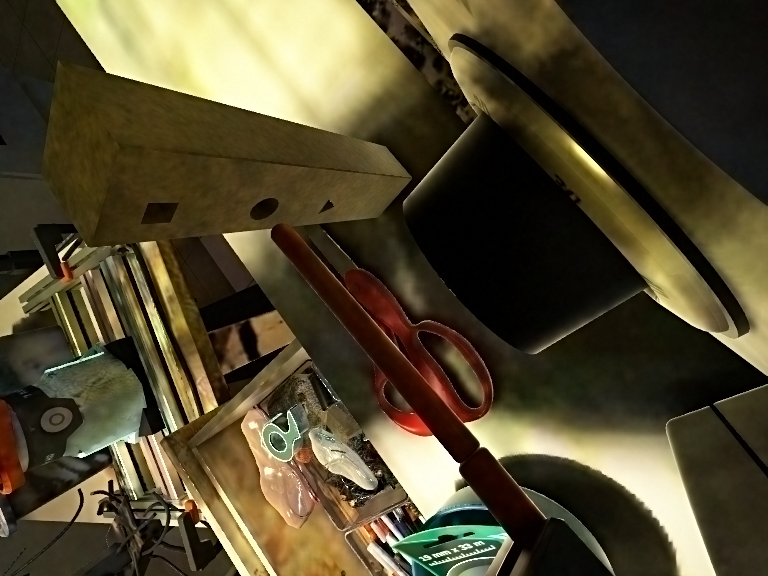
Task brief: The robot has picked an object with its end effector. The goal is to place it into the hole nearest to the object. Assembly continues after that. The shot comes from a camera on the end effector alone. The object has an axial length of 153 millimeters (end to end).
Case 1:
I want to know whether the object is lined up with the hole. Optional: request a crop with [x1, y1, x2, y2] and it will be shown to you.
[210, 160, 350, 300]
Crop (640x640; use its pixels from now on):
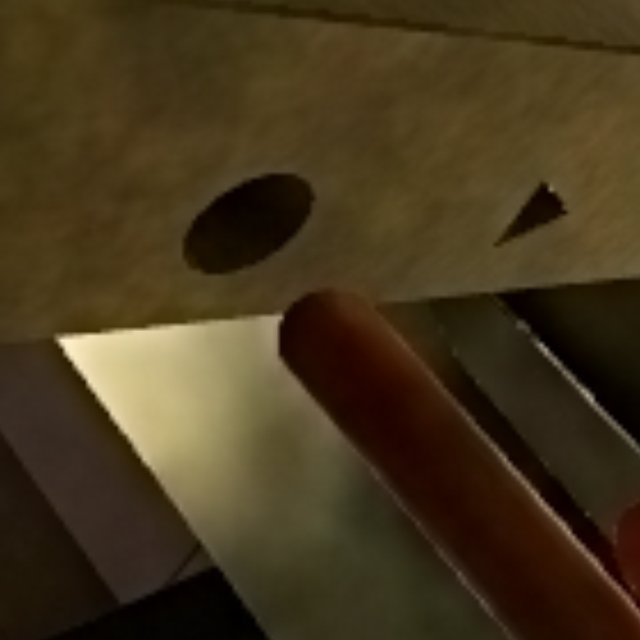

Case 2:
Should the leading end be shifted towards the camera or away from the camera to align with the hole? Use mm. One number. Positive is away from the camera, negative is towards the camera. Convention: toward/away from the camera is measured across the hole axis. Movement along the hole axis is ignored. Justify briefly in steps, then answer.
Leading end at (315, 320), hole at (249, 224)
Gap along the axis ≈ 8.3 mm
Pushed straight in, it lands at (260, 248)
Its miss has a component of 25.3 px away from the camera
Scale that way ≈ 6.11 px/mm
Offset = 25.3 / 6.11 = 4.1 mm
So: -4.1

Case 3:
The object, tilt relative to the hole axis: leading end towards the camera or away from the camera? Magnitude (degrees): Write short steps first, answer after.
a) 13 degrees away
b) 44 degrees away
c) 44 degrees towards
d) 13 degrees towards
If it were straight, the object would be seen about 64° from end-on
It's seen about 51° from end-on
Its back end leans 64 - 51 = 13° towards the camera, so its leading end points away from the camera
So: a
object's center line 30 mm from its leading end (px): (514, 558)
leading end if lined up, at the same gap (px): (306, 299)
